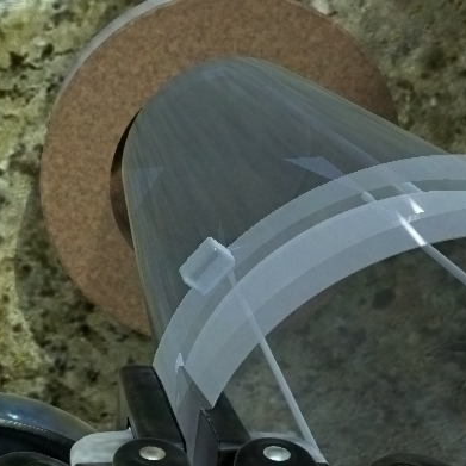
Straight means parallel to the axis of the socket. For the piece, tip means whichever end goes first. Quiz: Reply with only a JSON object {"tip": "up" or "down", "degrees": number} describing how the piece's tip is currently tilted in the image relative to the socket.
{"tip": "up", "degrees": 8}

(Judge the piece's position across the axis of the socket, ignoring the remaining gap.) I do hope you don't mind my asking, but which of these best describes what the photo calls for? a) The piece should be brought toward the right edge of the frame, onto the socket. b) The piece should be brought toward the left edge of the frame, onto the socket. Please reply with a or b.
a

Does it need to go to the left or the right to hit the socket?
right

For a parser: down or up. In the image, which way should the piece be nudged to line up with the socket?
down

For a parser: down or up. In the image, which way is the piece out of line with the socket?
up

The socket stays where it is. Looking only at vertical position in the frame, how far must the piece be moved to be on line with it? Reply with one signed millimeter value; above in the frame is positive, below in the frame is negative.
-11.1 mm

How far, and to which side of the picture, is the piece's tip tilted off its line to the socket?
6° to the left
